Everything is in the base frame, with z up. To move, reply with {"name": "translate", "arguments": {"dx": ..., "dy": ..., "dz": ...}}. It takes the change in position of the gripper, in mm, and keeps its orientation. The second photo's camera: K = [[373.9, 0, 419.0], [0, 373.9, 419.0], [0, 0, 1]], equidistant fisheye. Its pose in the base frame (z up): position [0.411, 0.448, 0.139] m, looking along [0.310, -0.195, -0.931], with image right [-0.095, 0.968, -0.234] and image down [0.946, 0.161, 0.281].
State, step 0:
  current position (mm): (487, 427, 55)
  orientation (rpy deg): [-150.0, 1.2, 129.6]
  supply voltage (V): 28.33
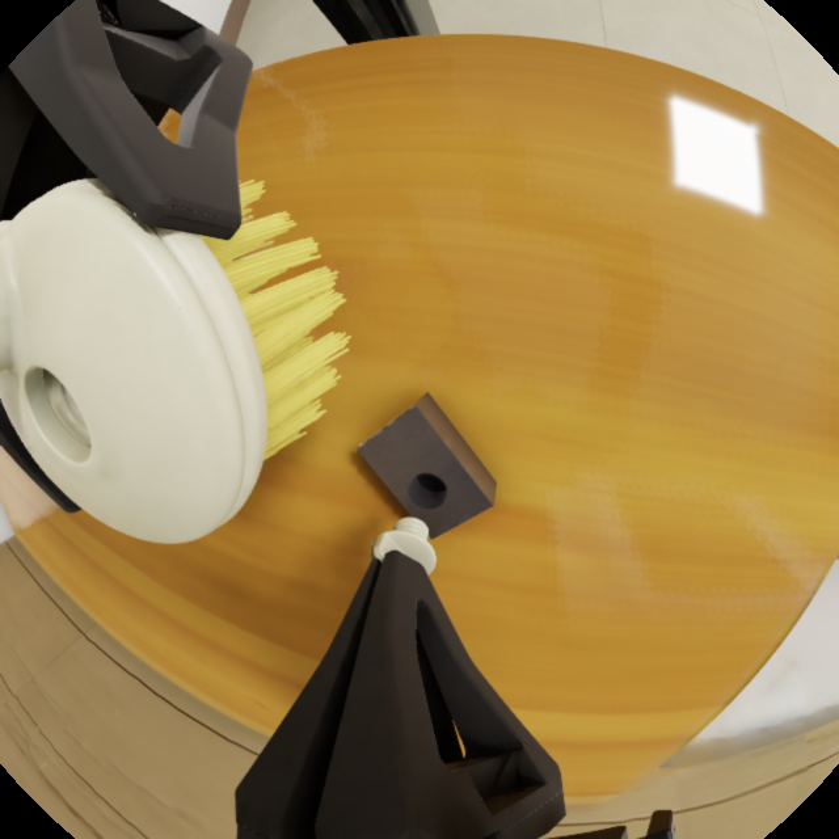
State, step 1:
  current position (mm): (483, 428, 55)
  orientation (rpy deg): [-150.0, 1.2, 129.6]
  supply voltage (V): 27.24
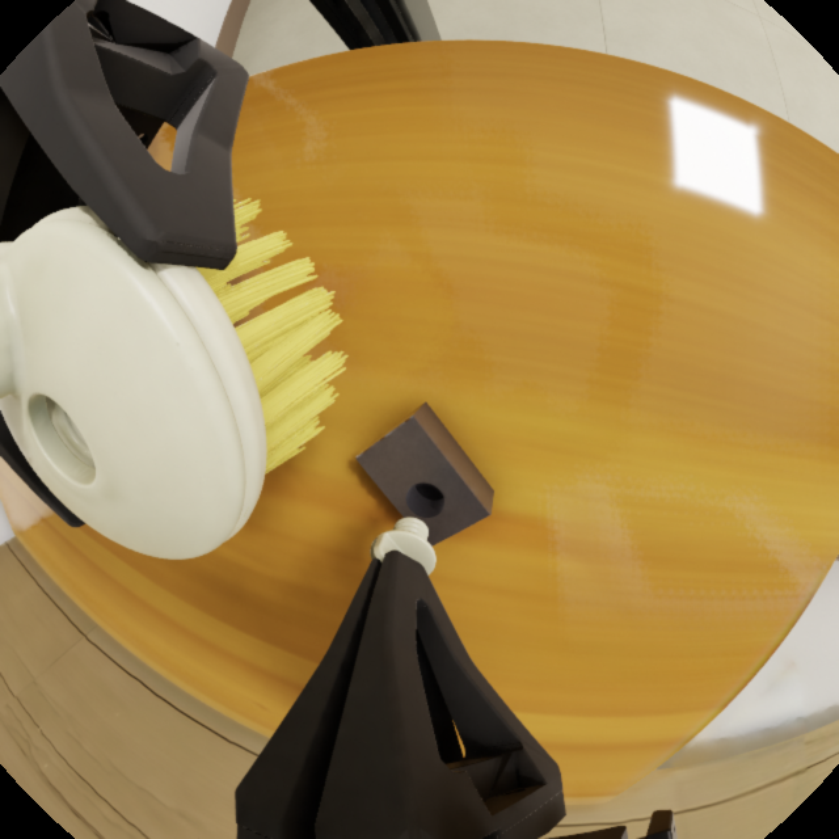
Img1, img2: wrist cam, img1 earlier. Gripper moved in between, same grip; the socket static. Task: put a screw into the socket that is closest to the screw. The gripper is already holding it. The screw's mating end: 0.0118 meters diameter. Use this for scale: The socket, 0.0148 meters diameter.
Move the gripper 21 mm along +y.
{"name": "translate", "arguments": {"dx": 0, "dy": 21, "dz": 0}}

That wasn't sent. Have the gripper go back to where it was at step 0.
{"name": "translate", "arguments": {"dx": 4, "dy": -1, "dz": 0}}

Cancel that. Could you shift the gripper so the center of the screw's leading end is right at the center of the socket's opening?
{"name": "translate", "arguments": {"dx": -2, "dy": 0, "dz": -17}}
